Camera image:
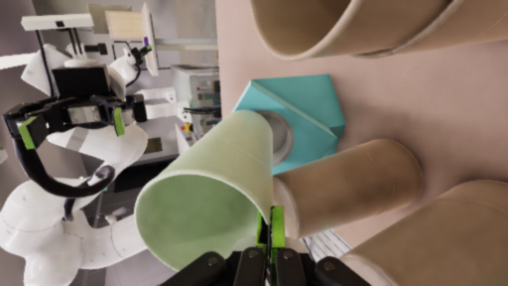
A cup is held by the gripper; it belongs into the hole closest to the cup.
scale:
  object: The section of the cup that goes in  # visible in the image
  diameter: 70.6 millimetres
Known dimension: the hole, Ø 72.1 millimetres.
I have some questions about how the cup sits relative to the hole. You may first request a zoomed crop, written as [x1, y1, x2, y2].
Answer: [90, 30, 310, 250]
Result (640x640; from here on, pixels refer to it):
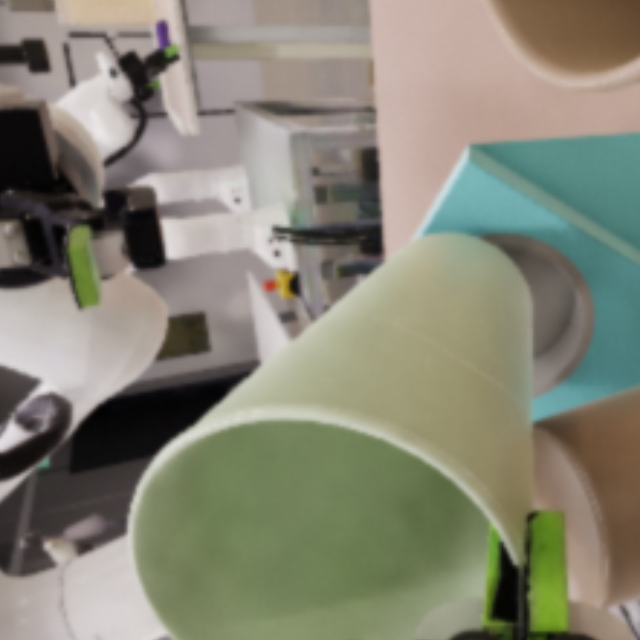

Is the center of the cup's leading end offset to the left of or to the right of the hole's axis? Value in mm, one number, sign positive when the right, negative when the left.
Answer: -20.7

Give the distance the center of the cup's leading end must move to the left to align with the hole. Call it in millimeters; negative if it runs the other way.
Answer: -20.7

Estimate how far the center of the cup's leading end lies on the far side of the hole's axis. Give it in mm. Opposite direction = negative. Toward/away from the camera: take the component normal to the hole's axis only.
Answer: -10.4

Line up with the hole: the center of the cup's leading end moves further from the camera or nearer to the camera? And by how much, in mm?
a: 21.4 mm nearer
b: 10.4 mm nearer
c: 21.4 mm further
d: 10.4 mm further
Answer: d

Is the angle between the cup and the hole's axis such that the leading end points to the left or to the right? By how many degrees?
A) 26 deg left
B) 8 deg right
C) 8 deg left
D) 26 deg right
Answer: B

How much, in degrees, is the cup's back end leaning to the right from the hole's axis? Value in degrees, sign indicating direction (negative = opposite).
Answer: -8

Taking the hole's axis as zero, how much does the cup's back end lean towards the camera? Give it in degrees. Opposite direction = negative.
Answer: -1
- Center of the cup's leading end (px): (453, 307)
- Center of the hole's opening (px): (501, 323)
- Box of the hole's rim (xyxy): [419, 243, 584, 395]
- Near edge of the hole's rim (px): (502, 243)
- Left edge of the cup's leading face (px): (377, 303)
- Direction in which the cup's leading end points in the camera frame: [0.14, -0.41, 0.90]
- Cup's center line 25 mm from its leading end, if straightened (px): (451, 330)
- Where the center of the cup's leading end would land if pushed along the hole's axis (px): (454, 301)
